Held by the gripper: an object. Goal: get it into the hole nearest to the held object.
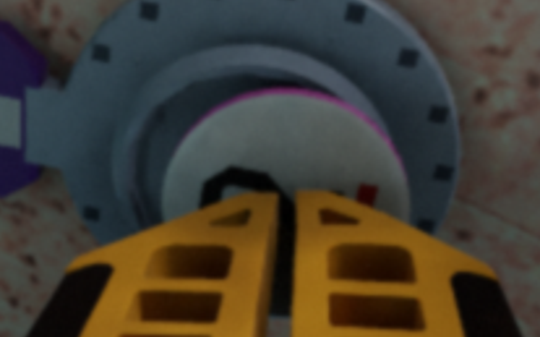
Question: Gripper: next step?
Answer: Tilt the object's back end 7 degrees away from the camera, pivoting on its leading end. Move the object 6 mm left and 3 mm away from the camera. Then push it straight in.
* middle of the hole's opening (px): (249, 190)
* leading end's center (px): (285, 204)
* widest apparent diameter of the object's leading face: 244 px
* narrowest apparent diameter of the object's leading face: 218 px
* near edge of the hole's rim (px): (265, 78)
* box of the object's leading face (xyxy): [165, 86, 408, 306]
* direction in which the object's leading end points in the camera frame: [0.11, -0.50, 0.86]
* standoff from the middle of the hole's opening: 7 mm
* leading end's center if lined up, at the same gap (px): (245, 212)
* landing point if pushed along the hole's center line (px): (287, 182)
